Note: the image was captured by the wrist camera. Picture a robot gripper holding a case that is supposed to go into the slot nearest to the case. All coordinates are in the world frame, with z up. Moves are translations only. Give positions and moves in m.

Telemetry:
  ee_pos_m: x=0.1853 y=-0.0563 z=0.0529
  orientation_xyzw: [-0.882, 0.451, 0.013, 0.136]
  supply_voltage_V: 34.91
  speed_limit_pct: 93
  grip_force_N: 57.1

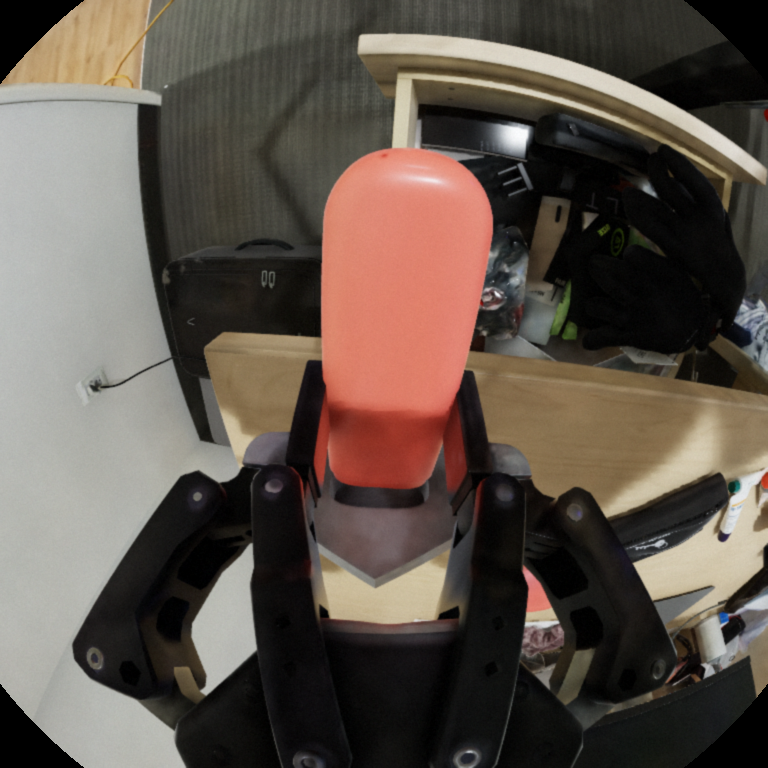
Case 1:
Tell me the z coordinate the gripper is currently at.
0.0529
